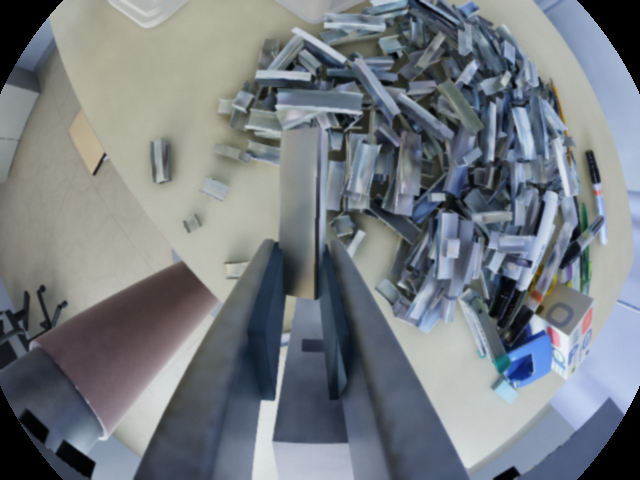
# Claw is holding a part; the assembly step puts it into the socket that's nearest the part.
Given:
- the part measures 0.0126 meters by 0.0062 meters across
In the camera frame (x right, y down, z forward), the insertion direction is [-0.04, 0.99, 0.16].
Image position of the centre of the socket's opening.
(322, 345)
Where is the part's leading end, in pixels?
(301, 293)
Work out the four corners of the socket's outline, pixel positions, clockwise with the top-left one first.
(301, 338), (342, 339), (345, 352), (300, 351)
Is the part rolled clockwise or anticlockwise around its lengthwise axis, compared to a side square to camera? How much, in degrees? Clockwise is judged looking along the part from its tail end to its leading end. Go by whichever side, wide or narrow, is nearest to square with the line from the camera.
24° clockwise
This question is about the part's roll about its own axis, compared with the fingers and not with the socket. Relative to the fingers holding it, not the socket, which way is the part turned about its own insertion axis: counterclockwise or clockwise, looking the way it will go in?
Clockwise
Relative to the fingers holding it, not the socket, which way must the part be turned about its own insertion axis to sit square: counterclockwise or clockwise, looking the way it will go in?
Counterclockwise
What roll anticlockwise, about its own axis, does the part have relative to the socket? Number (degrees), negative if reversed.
-21
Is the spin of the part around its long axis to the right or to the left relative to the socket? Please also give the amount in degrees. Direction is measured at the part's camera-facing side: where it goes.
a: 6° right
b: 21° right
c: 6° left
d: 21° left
d
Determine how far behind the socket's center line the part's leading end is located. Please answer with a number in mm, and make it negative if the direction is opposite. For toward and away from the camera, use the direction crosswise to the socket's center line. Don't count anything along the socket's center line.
-0.2
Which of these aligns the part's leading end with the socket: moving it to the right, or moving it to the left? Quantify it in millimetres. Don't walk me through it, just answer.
7.5 mm right
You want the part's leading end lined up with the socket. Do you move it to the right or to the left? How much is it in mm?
7.5 mm right
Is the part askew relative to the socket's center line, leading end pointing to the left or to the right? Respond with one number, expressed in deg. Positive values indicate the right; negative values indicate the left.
1
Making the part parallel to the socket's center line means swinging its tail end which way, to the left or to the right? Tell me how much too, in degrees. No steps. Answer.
1° right
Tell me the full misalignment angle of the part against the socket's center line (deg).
1
